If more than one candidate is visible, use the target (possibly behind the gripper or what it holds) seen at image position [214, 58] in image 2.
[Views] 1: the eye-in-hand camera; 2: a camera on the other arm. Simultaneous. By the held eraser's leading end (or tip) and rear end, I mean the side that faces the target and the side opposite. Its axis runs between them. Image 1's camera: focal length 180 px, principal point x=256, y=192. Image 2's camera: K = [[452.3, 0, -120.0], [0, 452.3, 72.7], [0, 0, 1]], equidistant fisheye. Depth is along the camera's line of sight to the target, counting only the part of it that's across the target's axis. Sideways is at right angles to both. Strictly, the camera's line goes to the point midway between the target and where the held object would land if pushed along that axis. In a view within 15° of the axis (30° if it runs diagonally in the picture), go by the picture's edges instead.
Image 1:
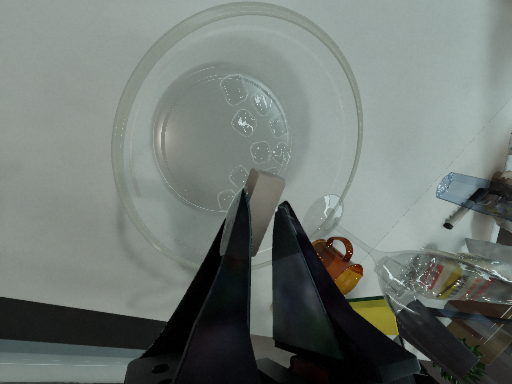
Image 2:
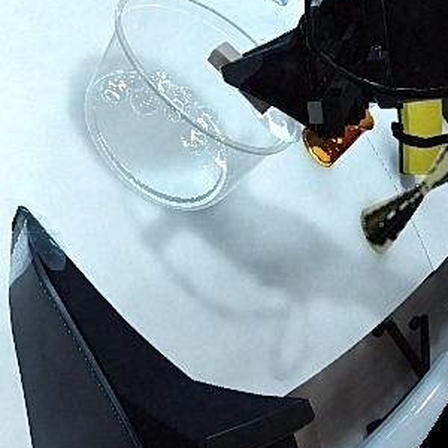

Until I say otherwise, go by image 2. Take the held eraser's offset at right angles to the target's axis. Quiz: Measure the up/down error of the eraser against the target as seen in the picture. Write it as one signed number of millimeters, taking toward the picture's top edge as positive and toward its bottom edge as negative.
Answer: -23.2 mm
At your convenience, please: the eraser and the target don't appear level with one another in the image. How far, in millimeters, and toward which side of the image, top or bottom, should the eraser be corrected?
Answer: Toward the top, 23.2 mm
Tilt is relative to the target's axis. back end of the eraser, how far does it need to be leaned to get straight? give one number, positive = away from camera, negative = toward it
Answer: +3.9°
